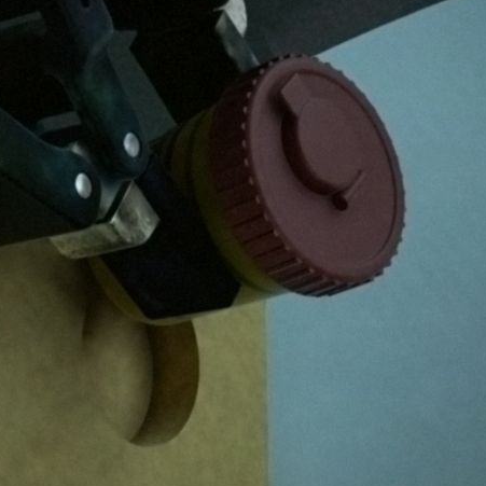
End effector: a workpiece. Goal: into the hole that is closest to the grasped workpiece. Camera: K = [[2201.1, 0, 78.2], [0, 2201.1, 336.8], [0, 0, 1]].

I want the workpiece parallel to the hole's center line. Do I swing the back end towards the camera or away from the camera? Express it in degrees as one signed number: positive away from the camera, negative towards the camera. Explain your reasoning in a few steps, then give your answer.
Leading end at [142, 243]
50 mm back along its center line: [313, 174]
If it were straight, that would be at [334, 206]
The difference has a component of 12.6 px towards the camera
At about 2.69 px/mm, that's 12.6 / 2.69 = 4.7 mm
Its back end leans asin(4.7 / 50) = 5° that way, so its leading end points away from the camera
Answer: 5
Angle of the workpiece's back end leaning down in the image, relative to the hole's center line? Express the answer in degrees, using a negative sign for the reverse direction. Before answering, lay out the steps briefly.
Leading end at [142, 243]
50 mm back along its center line: [313, 174]
If it were straight, that would be at [334, 206]
The difference has a component of 35.2 px up in the image
At about 4.94 px/mm, that's 35.2 / 4.94 = 7.1 mm
Its back end leans asin(7.1 / 50) = 8° that way, so its leading end points down in the image
Answer: -8
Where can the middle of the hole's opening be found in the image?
[142, 354]
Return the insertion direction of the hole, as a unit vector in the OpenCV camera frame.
[-0.76, 0.12, 0.64]
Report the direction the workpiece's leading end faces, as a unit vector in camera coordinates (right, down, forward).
[-0.67, 0.25, 0.70]
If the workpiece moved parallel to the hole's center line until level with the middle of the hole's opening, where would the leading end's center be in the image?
[126, 246]
